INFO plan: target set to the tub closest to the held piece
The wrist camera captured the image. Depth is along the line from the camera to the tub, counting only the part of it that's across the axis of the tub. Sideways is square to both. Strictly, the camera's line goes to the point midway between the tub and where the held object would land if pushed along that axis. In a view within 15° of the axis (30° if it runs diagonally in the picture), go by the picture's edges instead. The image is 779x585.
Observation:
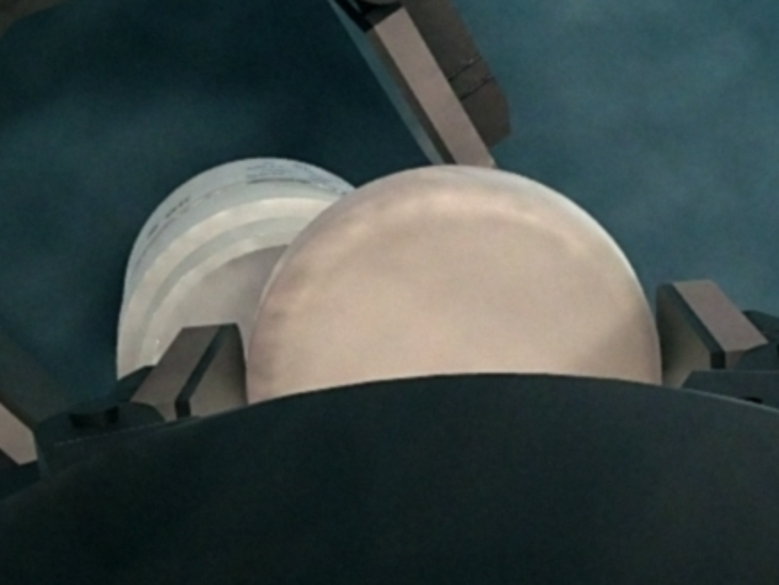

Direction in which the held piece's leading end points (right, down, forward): [-0.04, -0.30, 0.95]
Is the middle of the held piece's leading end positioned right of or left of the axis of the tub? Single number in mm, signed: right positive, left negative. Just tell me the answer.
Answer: 20.7
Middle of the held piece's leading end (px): (453, 363)
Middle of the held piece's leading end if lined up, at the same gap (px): (303, 403)
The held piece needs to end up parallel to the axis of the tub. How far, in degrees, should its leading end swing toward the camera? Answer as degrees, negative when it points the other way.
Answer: 4
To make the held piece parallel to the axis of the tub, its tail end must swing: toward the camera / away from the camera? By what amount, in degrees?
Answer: Away, 4°
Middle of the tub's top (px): (296, 383)
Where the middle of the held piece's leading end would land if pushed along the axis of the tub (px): (441, 345)
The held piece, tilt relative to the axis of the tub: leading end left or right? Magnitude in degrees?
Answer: Right, 10°
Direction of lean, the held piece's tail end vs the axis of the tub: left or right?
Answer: Left
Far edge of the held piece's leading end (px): (531, 530)
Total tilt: 11°
